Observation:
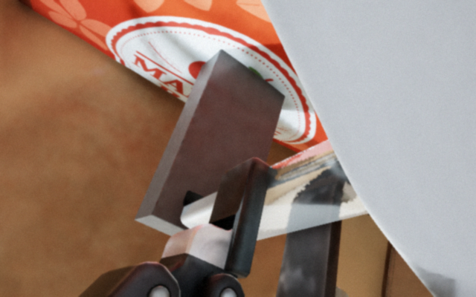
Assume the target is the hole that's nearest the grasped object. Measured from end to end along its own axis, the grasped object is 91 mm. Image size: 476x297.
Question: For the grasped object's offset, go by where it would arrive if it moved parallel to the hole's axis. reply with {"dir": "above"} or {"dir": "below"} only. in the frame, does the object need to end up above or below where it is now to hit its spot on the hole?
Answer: {"dir": "above"}
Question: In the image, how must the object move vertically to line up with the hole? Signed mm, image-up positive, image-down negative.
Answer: +7.4 mm
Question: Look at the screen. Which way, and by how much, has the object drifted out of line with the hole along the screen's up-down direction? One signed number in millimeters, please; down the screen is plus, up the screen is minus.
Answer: +7.4 mm
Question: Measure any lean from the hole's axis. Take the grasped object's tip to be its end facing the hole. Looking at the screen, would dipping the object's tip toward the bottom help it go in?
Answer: No
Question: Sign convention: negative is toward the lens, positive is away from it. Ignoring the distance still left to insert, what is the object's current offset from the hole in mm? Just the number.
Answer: -10.3
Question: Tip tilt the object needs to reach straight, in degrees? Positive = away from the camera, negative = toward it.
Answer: +4°
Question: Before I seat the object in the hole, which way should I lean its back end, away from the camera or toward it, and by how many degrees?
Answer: Toward the camera, by 4 degrees.
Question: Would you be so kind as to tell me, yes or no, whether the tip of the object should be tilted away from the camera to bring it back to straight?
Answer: Yes
